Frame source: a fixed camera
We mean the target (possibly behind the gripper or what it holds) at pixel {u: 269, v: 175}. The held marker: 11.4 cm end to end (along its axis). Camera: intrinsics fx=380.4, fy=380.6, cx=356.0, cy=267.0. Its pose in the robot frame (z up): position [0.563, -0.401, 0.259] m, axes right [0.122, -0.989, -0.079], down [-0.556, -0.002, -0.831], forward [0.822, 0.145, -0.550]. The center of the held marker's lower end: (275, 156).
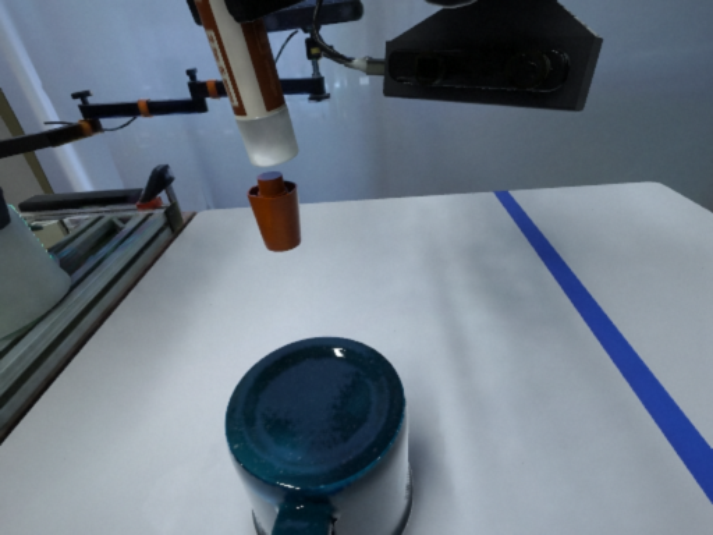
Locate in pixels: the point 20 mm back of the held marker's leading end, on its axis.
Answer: (257, 98)
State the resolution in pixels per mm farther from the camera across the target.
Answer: 0.9
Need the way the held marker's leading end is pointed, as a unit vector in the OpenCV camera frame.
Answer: [0.16, 0.77, 0.62]
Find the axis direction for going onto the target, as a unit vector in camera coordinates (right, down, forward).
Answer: [0.08, 0.83, 0.55]
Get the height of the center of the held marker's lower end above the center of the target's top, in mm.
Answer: 5.7
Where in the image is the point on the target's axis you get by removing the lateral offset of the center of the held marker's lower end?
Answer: (266, 160)
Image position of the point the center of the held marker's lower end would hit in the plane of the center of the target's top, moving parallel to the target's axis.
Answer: (278, 171)
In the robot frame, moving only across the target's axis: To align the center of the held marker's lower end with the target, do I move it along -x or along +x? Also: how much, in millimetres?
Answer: 3.8 mm -x
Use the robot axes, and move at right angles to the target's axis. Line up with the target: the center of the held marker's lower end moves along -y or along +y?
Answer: +y
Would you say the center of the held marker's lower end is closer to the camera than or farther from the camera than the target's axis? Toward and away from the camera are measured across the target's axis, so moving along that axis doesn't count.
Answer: Farther
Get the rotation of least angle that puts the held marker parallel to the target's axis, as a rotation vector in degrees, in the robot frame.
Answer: [4, 6, 0]
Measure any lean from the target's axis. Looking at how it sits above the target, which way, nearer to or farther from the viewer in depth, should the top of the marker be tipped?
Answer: Away from the viewer
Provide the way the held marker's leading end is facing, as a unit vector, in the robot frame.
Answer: [0.10, -0.07, -0.99]
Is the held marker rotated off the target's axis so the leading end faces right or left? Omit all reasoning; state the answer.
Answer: Right
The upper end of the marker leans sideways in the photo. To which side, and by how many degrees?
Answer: Left, 5.9°
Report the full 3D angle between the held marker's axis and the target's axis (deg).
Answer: 7.2
